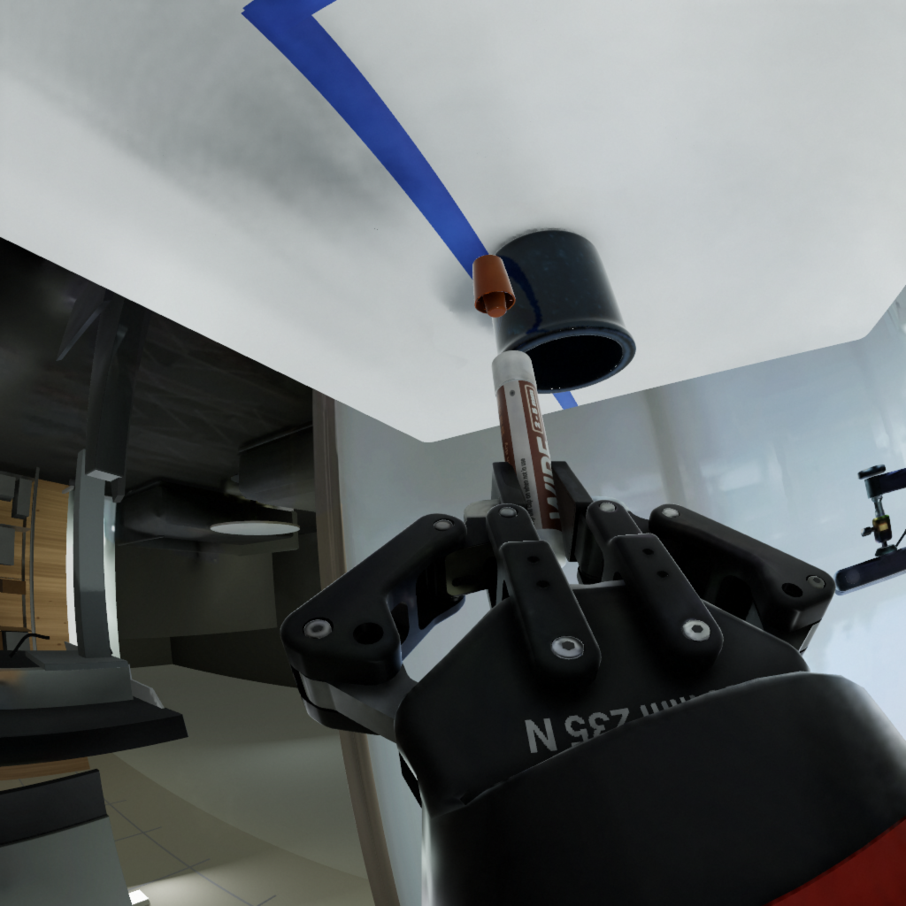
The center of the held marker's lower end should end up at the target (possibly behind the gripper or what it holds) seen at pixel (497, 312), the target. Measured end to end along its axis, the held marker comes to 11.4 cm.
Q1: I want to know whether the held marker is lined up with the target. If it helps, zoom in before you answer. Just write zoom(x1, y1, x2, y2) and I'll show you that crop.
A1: zoom(430, 270, 630, 470)
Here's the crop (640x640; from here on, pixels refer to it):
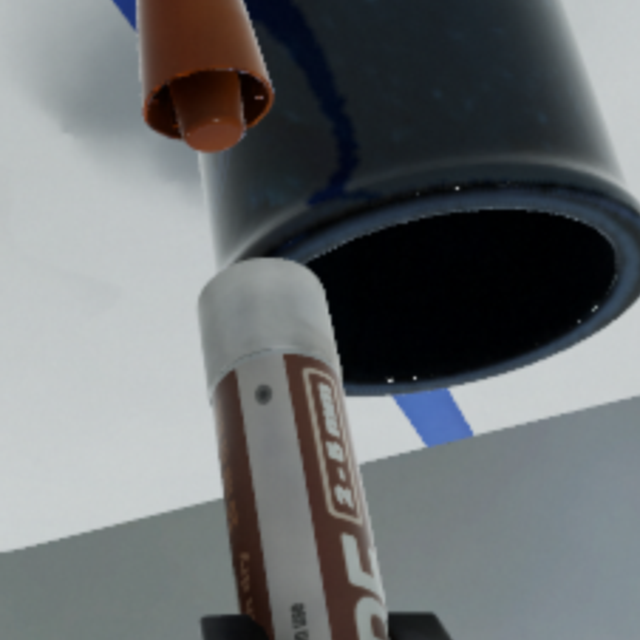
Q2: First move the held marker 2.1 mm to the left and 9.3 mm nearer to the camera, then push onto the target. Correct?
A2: Not yet. Tilt the held marker's rear end 16 deg further from the camera, pivoting on its leading end. Then make that move, and slide it straight on.
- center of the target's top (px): [214, 138]
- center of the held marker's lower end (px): [260, 302]
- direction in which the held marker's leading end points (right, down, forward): [-0.05, -0.85, 0.53]
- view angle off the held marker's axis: 48 deg
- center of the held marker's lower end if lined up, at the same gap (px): [239, 274]
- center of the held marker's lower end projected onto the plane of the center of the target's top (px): [235, 169]
